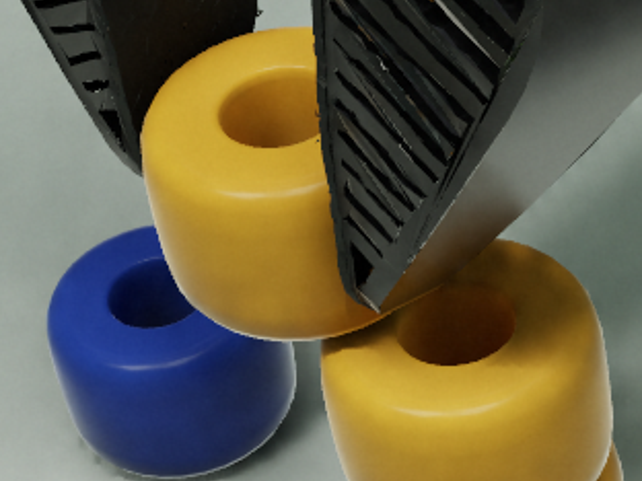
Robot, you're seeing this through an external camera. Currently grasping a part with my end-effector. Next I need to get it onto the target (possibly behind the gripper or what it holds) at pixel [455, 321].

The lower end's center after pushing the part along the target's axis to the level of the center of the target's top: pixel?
(313, 264)
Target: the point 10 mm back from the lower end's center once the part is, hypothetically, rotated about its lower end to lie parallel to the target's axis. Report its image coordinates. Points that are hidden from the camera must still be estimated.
(295, 180)
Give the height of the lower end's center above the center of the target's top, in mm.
1
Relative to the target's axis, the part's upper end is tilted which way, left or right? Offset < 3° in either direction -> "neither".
neither
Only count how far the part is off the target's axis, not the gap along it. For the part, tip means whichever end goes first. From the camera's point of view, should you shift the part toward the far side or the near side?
The near side
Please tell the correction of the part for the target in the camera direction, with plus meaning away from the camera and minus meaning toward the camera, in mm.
-12 mm
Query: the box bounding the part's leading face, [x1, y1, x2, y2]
[178, 168, 444, 349]
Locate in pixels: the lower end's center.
(312, 256)
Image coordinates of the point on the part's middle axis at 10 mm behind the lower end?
(295, 179)
